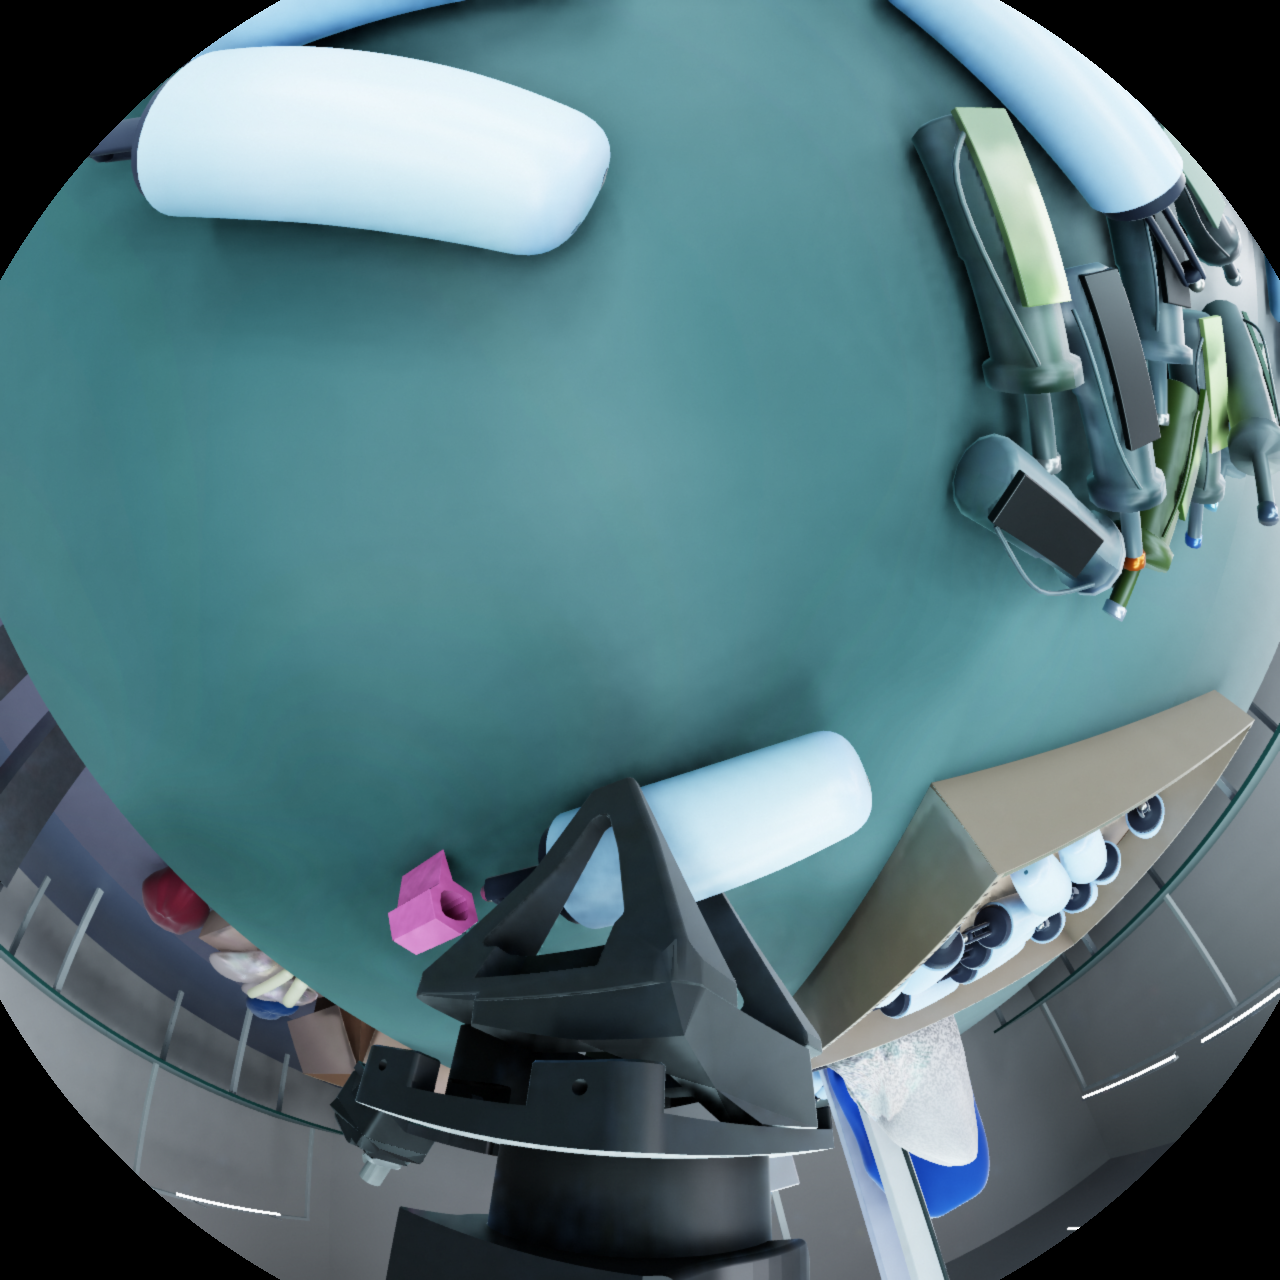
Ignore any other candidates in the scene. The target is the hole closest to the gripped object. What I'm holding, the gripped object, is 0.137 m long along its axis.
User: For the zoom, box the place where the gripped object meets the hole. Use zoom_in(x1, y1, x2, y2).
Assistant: zoom_in(410, 860, 520, 970)
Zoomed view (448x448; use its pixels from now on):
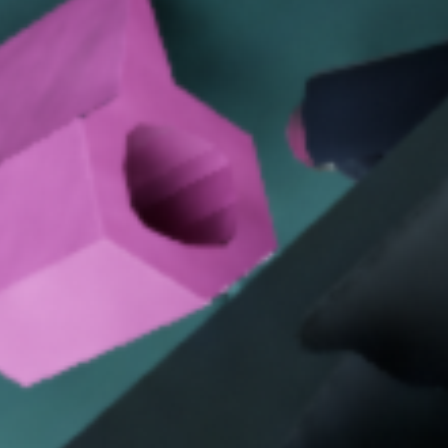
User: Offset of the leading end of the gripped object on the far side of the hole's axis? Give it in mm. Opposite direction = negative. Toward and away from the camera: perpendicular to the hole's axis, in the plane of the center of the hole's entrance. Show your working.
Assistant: Leading end at [298, 139], hole at [181, 185]
Gap along the axis ≈ 6.5 mm
Pushed straight in, it lands at [256, 162]
Its miss has a component of 75.8 px further from the camera
Scale that way ≈ 7.74 px/mm
Offset = 75.8 / 7.74 = 9.8 mm
Answer: +9.8
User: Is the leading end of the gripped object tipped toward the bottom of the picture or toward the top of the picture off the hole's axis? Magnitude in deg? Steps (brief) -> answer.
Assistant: Leading end at [298, 139]
10 mm back along its center line: [380, 121]
If it were straight, that would be at [367, 101]
The difference has a component of 23.6 px toward the bottom of the picture
At about 11.33 px/mm, that's 23.6 / 11.33 = 2.1 mm
Its tail end leans asin(2.1 / 10) = 12° that way, so its leading end points toward the top of the picture
Answer: 12° up
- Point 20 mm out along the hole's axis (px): [318, 110]
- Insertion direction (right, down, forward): [-0.77, 0.60, 0.23]
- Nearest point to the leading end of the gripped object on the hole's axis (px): [223, 162]
